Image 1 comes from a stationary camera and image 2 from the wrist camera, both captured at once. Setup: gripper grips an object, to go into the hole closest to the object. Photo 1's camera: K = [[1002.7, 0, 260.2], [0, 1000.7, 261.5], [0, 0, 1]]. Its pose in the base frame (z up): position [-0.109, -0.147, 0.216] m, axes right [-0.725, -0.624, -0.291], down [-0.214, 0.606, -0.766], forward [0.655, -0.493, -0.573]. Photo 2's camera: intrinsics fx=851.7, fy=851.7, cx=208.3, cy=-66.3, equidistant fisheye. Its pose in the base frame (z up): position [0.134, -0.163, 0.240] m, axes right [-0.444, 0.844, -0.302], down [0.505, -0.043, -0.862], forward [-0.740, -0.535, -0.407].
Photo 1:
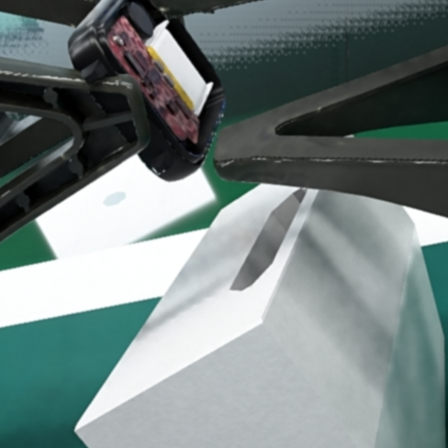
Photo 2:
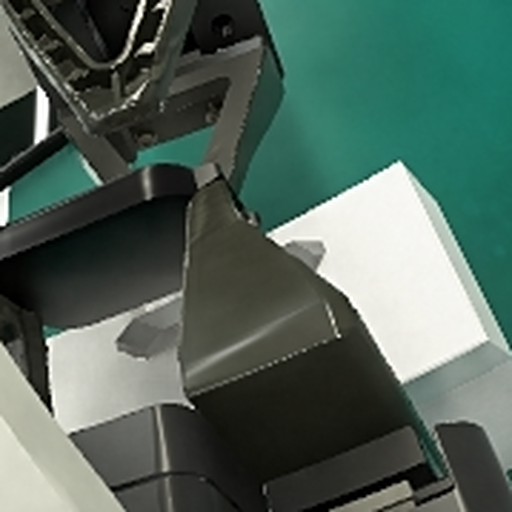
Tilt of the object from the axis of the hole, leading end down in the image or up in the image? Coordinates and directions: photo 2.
down
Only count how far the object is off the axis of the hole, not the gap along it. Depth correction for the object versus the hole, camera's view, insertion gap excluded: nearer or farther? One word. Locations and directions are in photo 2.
nearer
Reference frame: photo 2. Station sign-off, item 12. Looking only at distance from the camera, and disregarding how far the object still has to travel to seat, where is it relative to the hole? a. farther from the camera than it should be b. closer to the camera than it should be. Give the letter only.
a
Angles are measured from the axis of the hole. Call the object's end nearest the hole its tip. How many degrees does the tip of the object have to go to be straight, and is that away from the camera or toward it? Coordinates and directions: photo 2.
3°, toward the camera
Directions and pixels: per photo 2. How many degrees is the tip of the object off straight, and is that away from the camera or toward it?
3°, away from the camera
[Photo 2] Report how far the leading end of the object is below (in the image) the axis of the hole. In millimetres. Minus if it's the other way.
2
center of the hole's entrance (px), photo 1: [271, 235]
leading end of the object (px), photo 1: [203, 144]
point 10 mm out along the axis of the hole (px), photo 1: [245, 200]
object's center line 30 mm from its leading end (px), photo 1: [121, 33]
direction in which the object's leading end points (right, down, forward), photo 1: [0.56, 0.74, 0.37]
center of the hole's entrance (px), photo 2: [217, 303]
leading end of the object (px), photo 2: [152, 288]
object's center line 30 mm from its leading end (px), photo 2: [84, 232]
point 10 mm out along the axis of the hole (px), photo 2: [196, 294]
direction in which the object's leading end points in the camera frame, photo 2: [0.36, 0.65, 0.67]
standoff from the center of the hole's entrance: 25 mm
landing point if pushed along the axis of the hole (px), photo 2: [209, 311]
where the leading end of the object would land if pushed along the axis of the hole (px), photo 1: [269, 234]
